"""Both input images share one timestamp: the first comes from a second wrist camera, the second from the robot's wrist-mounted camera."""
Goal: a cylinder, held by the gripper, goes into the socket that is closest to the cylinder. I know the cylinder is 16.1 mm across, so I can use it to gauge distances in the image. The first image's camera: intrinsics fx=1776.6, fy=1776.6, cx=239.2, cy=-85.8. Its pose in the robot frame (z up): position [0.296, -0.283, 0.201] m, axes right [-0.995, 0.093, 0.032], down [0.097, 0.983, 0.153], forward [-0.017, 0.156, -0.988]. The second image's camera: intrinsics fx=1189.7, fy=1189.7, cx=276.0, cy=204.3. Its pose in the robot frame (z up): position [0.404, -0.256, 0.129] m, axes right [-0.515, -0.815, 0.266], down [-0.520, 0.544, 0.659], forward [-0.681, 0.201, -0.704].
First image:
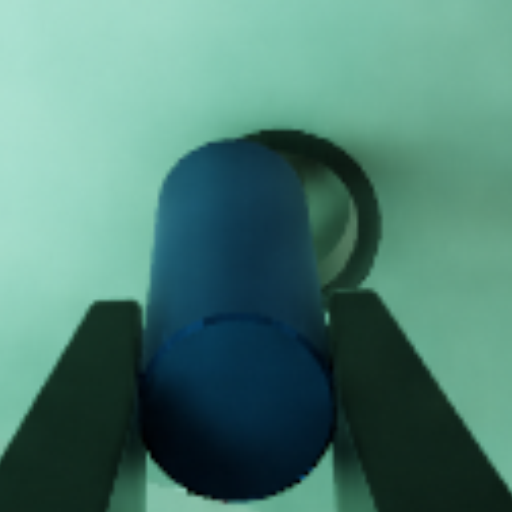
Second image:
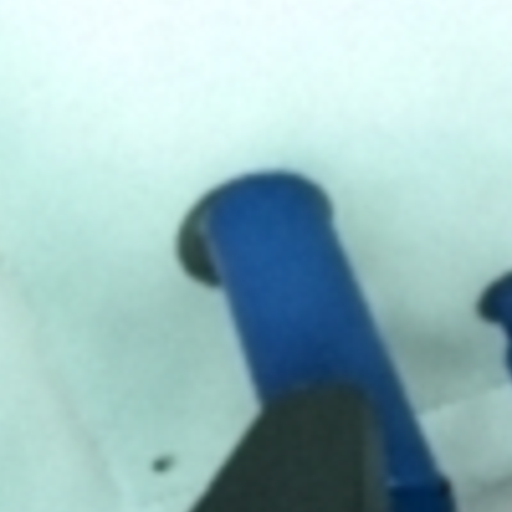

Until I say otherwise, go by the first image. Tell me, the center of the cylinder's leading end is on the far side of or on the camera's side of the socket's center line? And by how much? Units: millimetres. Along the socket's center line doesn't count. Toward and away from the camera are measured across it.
3.7 mm to the camera's side
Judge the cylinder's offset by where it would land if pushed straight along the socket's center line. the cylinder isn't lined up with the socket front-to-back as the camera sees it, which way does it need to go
back, away from the camera
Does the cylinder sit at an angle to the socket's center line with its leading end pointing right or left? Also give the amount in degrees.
1.1° right
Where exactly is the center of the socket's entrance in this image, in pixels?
[279, 228]
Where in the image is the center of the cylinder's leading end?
[232, 210]
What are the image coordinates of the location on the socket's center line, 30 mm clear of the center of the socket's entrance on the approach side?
[296, 334]
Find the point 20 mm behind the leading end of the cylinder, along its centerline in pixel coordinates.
[233, 278]
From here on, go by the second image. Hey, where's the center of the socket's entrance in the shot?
[255, 233]
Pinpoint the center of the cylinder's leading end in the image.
[263, 216]
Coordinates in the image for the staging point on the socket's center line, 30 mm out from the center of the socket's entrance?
[319, 402]
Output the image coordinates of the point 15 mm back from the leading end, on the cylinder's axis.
[293, 296]
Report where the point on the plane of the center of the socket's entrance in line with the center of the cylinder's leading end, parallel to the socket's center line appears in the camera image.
[257, 200]
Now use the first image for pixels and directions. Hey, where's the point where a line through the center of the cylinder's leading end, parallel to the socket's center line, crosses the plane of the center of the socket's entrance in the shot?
[231, 201]
